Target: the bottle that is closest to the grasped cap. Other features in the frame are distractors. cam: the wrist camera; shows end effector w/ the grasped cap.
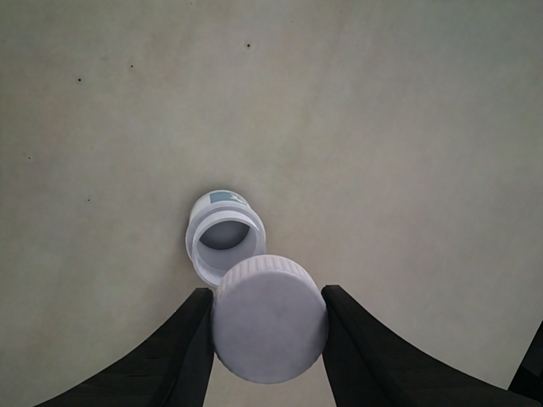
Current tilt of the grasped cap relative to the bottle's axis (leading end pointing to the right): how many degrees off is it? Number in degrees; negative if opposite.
5

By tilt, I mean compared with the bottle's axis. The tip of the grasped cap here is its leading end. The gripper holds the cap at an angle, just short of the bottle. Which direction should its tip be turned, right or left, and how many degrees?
Left, 5 degrees

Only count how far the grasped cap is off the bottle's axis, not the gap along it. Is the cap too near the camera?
No

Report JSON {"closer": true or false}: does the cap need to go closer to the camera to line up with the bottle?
{"closer": true}

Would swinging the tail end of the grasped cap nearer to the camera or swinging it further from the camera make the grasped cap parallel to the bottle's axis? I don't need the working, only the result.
Further

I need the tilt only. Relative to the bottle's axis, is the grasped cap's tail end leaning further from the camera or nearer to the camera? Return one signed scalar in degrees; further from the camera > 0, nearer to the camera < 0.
-6

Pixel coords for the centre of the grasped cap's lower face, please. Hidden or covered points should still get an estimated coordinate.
[266, 305]

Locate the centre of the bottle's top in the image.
[230, 254]

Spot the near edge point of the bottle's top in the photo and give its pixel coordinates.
[218, 219]

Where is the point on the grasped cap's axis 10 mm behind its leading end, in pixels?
[268, 317]

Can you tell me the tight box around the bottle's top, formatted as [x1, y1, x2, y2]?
[191, 217, 266, 289]

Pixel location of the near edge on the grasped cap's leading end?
[251, 256]

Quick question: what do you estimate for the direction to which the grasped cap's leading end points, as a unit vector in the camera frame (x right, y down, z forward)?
[-0.07, -0.08, 0.99]

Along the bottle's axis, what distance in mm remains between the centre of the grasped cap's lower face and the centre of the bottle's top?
30.1 mm

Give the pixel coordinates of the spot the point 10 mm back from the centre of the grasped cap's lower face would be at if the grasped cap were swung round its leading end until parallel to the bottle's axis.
[272, 319]

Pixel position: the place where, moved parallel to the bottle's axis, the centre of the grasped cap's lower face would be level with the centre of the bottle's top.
[254, 274]
